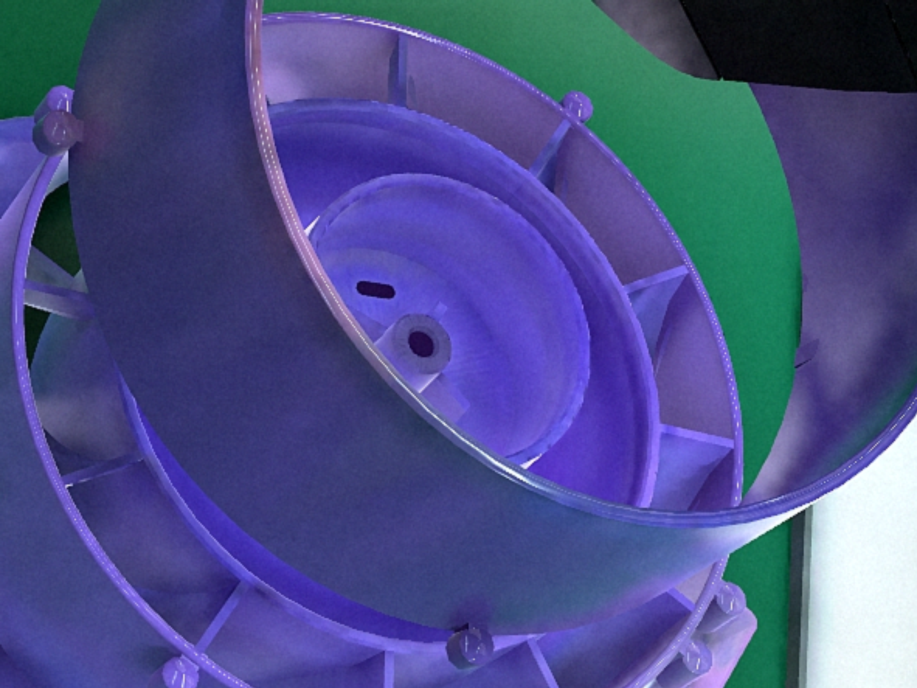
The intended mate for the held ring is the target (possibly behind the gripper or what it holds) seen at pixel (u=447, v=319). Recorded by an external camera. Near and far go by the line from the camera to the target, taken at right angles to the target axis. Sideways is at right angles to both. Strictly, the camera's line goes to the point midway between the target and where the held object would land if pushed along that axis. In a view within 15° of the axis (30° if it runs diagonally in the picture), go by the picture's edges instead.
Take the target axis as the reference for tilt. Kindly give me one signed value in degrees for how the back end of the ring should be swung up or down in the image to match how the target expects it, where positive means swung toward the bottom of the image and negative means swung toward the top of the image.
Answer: -7°

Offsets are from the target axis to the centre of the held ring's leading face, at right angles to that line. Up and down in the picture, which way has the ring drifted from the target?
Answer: Up

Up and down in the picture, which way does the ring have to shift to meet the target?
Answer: Down

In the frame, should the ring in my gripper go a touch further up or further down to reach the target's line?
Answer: down
